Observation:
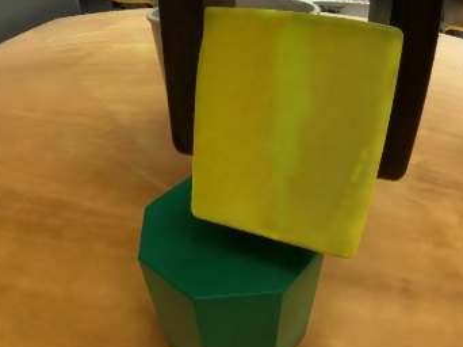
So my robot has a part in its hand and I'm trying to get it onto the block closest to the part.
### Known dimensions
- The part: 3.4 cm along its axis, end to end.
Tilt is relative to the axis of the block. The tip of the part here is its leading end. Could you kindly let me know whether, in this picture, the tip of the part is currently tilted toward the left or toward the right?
The tip is tilted toward the left.
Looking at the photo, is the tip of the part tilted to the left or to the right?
To the left.
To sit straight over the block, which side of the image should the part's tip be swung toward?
Right
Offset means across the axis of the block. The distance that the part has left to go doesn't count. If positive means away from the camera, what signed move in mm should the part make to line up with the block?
+1 mm
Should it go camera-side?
No.
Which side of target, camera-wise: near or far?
Near.
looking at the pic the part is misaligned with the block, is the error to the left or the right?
to the right
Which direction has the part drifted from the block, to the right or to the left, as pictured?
It has drifted to the right.
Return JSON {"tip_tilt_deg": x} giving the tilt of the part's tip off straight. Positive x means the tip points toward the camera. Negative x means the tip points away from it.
{"tip_tilt_deg": 14}
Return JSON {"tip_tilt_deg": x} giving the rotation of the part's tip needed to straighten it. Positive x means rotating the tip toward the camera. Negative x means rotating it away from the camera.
{"tip_tilt_deg": -14}
